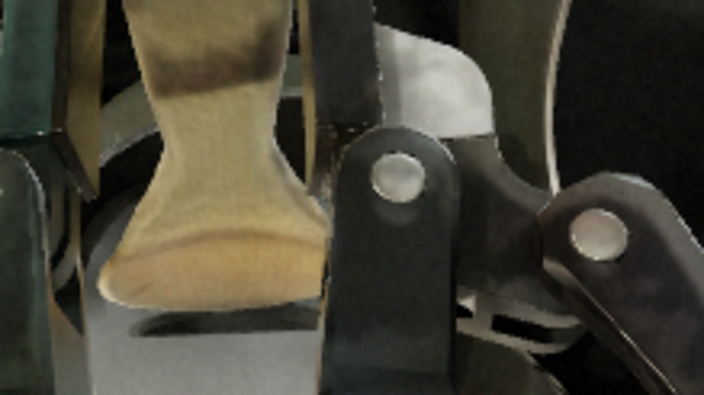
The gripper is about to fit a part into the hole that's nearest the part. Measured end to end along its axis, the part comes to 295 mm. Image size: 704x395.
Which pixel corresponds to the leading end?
x=232, y=301
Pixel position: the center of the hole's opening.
x=238, y=317
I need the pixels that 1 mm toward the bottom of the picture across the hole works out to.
3.4
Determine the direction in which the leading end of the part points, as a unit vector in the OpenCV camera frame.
[-0.04, 0.37, 0.93]
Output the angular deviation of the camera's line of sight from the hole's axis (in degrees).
15.3
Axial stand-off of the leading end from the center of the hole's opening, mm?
Can't tell exactly at this size: roughly 0 to 30 mm. A closer look would help.
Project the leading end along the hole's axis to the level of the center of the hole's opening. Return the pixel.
x=225, y=310
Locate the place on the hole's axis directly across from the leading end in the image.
x=246, y=308
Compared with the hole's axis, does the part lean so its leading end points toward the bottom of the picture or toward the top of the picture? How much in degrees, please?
0.6 degrees down
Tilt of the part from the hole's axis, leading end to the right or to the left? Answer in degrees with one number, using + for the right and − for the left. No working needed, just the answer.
11.0
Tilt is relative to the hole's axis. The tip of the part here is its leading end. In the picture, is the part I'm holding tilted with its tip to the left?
No
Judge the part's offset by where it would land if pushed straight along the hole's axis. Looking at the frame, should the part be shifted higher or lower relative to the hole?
Lower
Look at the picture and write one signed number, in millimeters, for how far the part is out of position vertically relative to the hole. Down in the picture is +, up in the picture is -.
-1.7 mm
